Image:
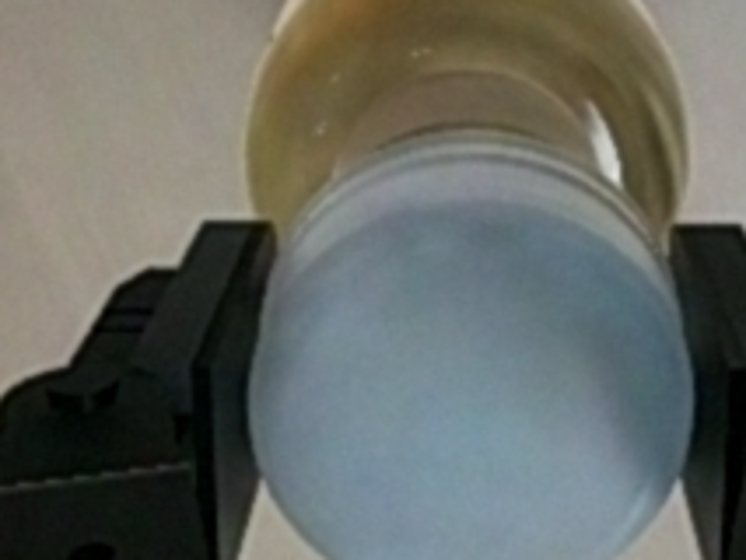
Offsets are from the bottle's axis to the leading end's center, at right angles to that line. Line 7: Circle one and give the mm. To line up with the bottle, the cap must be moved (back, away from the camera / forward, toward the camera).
Back, away from the camera, 2.3 mm
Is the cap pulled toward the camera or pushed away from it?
pulled
